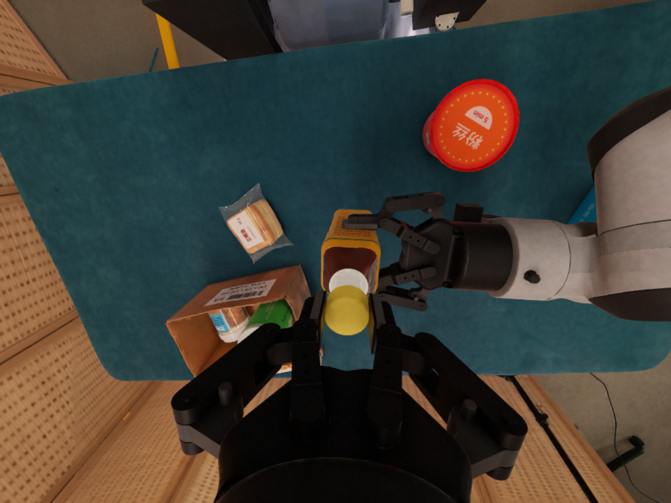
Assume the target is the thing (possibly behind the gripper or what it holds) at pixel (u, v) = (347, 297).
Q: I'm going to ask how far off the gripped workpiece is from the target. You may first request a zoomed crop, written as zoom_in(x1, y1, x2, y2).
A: zoom_in(300, 240, 400, 340)
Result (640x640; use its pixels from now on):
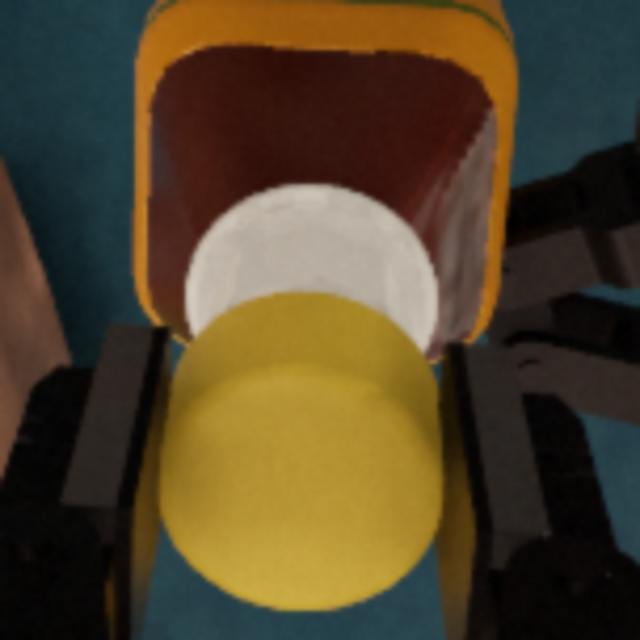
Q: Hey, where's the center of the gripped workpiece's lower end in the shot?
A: (304, 410)
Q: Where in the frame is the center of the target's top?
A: (306, 367)
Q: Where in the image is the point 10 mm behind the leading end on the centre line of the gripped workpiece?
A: (301, 459)
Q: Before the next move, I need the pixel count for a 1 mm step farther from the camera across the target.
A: 7.2
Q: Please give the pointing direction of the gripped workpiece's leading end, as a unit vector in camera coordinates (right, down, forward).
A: [0.07, -0.35, 0.93]
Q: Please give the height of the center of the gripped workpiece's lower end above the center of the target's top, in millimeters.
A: 13.2
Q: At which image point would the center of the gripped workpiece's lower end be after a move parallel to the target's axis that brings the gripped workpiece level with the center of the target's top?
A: (307, 353)
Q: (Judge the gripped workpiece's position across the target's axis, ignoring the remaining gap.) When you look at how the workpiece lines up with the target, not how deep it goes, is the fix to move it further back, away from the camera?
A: Yes
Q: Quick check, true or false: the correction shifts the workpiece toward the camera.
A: False
